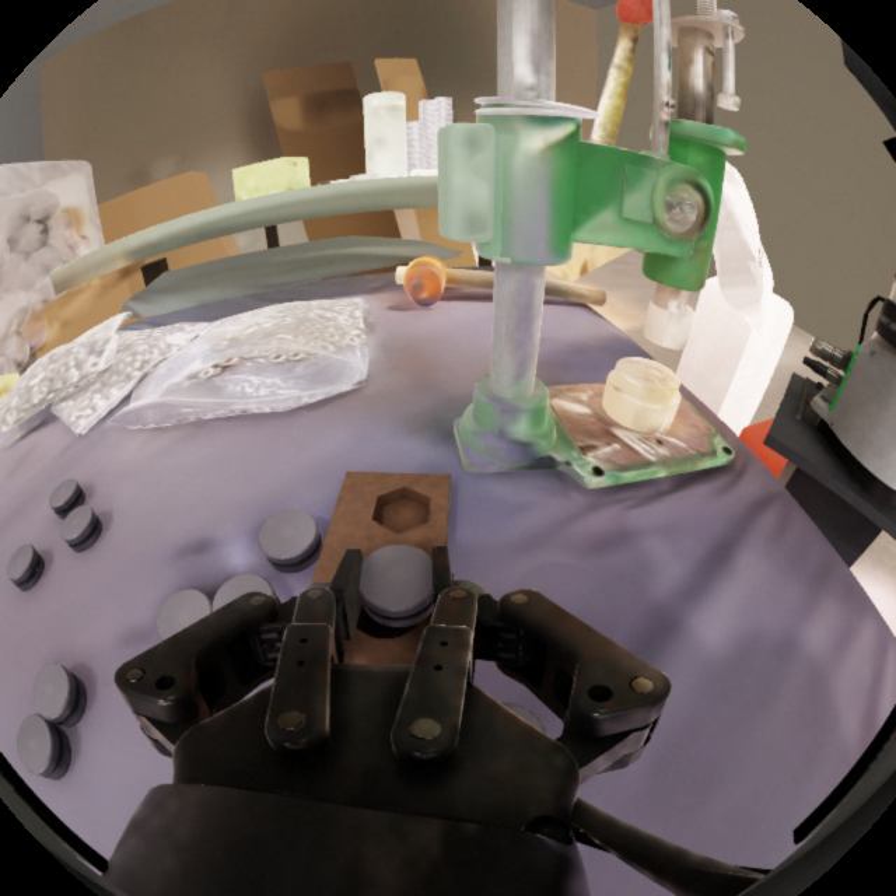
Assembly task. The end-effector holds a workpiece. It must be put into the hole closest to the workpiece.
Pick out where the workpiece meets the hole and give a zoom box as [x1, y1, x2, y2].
[320, 500, 500, 680]
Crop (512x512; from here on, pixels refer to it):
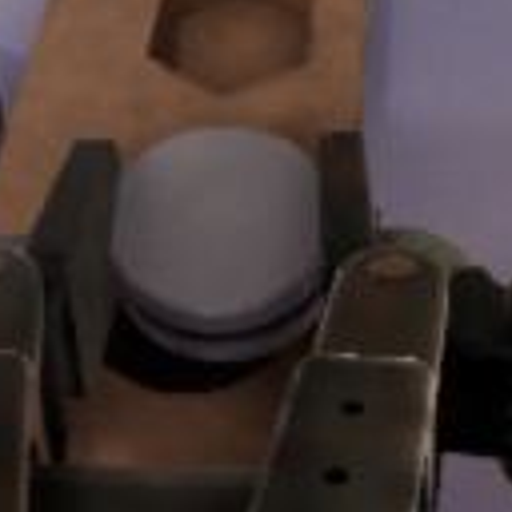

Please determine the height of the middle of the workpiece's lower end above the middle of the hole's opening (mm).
3.8 mm

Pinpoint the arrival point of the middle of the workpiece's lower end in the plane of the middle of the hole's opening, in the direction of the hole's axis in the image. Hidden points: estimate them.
(229, 282)

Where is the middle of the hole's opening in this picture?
(189, 294)

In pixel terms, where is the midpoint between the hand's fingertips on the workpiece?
(220, 195)

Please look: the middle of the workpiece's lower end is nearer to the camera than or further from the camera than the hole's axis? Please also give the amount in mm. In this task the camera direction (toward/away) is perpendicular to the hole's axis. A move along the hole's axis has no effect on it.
further, 0.6 mm

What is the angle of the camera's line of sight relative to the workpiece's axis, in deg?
33°

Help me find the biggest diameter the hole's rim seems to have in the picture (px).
221 px

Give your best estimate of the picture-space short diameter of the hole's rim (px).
188 px

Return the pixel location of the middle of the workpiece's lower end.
(226, 270)

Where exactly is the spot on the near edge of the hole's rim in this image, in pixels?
(213, 391)

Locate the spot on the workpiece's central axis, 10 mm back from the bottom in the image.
(220, 235)

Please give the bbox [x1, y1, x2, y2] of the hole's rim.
[80, 203, 300, 394]
